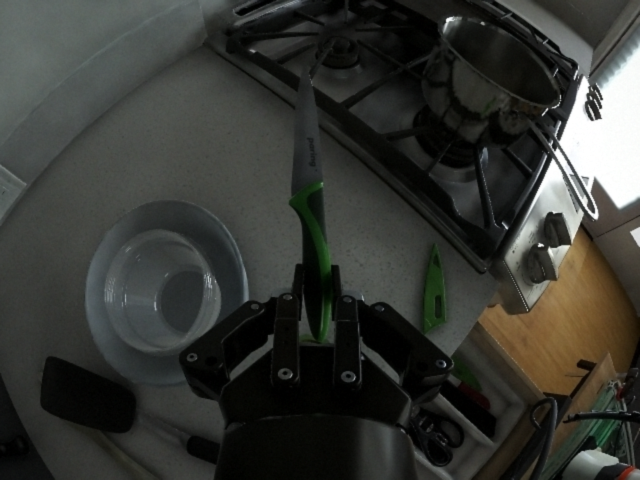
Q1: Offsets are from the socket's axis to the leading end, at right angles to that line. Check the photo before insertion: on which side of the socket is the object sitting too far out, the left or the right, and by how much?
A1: The right, 4 mm

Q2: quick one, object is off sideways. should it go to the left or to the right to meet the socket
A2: to the left

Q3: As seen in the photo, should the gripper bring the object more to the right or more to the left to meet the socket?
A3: It should bring it more to the left.

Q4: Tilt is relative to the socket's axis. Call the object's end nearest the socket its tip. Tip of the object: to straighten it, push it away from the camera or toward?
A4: Toward

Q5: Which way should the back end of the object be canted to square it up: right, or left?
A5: It should be canted right.

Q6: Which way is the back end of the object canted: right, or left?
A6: It's canted left.

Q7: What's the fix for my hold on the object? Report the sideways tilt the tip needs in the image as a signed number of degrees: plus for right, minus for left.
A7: -15°
